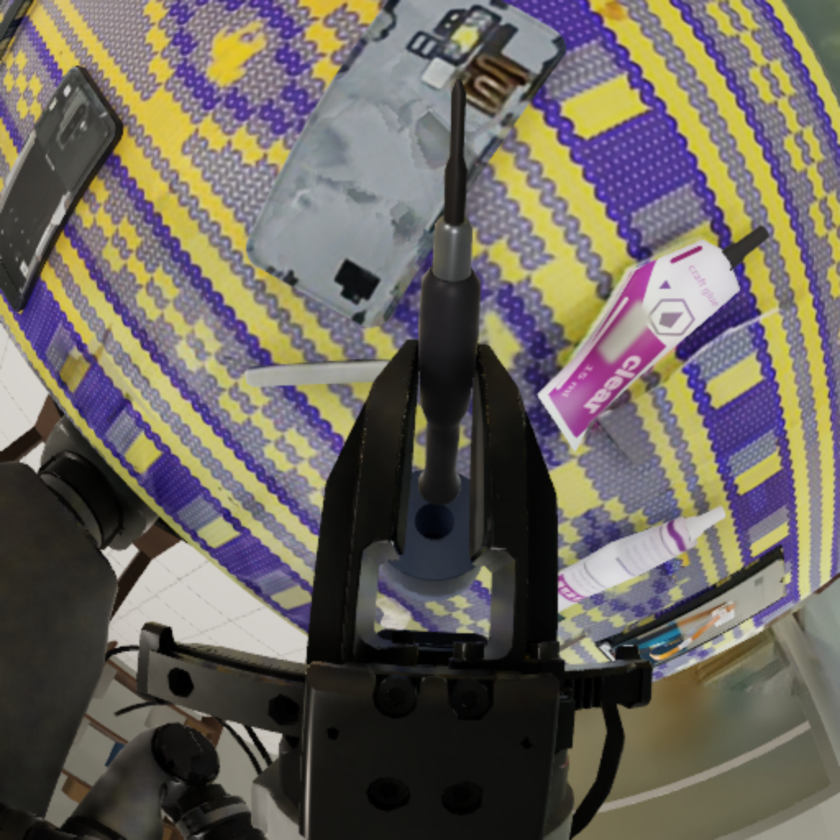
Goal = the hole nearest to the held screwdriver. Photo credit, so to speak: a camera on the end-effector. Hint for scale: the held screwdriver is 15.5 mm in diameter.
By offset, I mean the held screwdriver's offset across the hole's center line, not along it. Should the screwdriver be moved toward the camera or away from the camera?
toward the camera
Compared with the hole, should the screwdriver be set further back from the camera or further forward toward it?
Further forward
